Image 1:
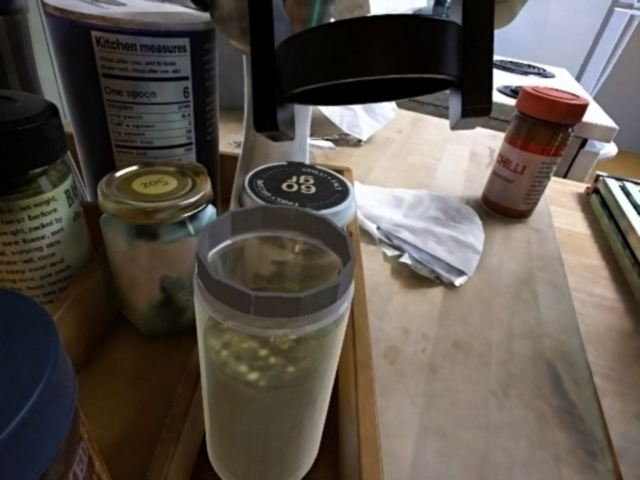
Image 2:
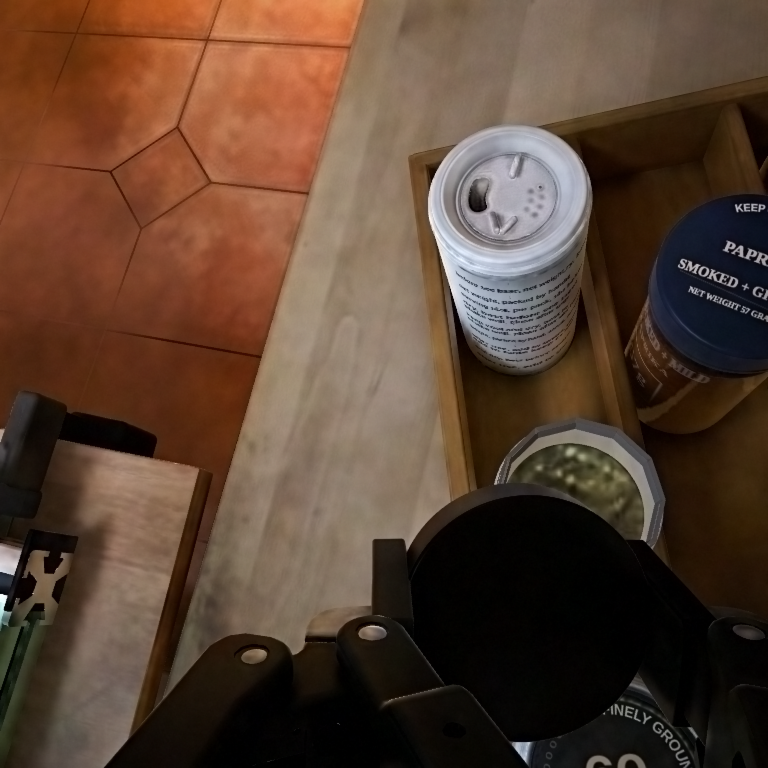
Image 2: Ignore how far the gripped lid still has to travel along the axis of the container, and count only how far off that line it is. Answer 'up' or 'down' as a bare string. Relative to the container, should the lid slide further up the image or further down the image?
up

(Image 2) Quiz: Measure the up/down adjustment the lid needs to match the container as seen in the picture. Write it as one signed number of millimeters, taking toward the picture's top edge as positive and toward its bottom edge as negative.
+26 mm

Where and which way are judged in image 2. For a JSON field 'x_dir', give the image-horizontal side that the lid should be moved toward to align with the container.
right

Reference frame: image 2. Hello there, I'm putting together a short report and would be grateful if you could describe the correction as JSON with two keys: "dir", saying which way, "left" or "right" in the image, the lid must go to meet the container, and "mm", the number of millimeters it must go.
{"dir": "right", "mm": 18}

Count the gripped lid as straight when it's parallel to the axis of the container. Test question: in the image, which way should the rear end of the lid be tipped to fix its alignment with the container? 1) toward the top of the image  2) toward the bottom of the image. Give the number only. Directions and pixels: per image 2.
1

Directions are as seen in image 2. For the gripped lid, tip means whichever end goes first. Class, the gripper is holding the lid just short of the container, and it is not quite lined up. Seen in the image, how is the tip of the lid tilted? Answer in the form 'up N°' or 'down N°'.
up 20°

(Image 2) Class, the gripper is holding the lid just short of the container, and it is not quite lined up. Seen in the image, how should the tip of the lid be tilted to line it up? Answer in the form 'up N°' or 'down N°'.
down 20°

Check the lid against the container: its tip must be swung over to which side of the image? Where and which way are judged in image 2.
Right

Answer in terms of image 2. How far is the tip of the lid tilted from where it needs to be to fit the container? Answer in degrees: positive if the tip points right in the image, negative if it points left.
-13°
